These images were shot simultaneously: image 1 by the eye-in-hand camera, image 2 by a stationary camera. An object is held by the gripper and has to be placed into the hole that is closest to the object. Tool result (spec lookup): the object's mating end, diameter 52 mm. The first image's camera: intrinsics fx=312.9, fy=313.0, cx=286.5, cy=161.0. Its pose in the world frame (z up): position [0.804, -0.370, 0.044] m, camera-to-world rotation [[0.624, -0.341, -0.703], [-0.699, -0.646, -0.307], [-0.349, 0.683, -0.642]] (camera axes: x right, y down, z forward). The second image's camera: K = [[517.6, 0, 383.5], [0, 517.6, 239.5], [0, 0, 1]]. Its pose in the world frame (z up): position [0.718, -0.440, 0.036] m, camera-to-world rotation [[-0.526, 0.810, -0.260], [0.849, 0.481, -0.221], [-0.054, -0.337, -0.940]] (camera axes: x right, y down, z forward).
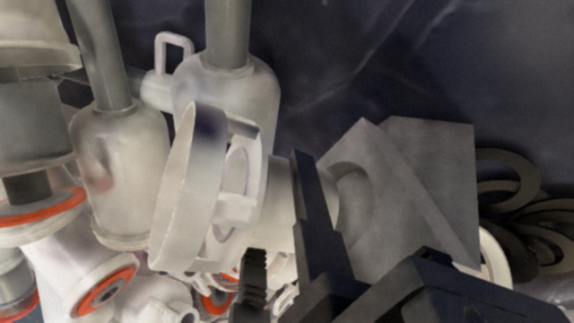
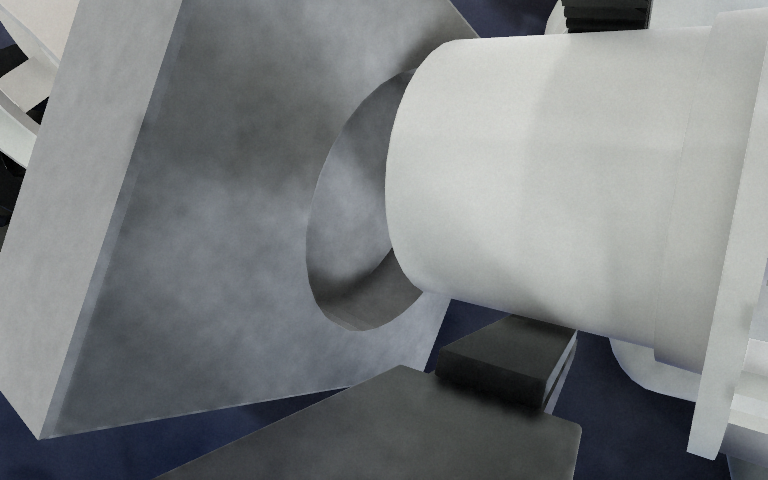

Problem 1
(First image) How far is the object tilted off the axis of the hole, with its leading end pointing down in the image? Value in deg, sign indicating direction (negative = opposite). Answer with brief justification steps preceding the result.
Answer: Leading end at (313, 210)
50 mm back along its center line: (235, 194)
If it were straight, that would be at (242, 184)
The difference has a component of 12.1 px down in the image
At about 1.9 px/mm, that's 12.1 / 1.9 = 6.4 mm
Its back end leans asin(6.4 / 50) = 7° that way, so its leading end points up in the image
Answer: -7

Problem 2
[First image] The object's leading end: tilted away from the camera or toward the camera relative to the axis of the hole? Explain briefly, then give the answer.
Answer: Leading end at (313, 210)
50 mm back along its center line: (235, 194)
If it were straight, that would be at (242, 184)
The difference has a component of 4.6 px away from the camera
At about 0.81 px/mm, that's 4.6 / 0.81 = 5.7 mm
Its back end leans asin(5.7 / 50) = 7° that way, so its leading end points toward the camera
Answer: Toward

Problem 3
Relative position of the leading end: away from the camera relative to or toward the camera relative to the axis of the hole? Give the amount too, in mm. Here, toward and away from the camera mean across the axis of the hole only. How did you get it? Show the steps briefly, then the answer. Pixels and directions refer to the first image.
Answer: The first image: leading end at (313, 210), hole at (333, 206)
The second image: leading end at (453, 171), hole at (404, 207)
Let g be the gap along the axis, d the offset away from the first image's camera, and s the offset downward in the first image
s ≈ 6.7 mm
In the first image it looks 10.6 mm out along the axis: 0.74 g + 0.67 d - 0.02 s = 10.6
In the second image it looks -10.6 mm across the axis (down is positive): -0.63 d - 0.78 s = -10.6
Solving: g = 6.8 mm, d = 8.5 mm
Answer: Away, 8.5 mm
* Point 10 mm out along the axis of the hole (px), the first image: (321, 201)
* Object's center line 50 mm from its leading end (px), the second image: (735, 200)
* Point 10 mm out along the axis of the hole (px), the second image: (443, 221)
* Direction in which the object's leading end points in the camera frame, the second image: [-0.82, -0.16, 0.54]
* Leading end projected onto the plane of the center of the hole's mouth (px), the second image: (427, 164)
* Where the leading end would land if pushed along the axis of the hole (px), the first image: (321, 213)

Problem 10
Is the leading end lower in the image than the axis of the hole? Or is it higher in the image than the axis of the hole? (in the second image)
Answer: Higher

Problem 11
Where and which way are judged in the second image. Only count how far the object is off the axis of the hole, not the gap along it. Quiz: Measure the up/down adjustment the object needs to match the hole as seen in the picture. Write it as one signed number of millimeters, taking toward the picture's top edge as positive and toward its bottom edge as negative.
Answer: -10.4 mm

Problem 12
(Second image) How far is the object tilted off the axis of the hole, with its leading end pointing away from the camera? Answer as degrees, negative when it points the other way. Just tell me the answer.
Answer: -1

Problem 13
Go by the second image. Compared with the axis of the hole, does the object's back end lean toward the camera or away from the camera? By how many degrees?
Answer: Away, 1°
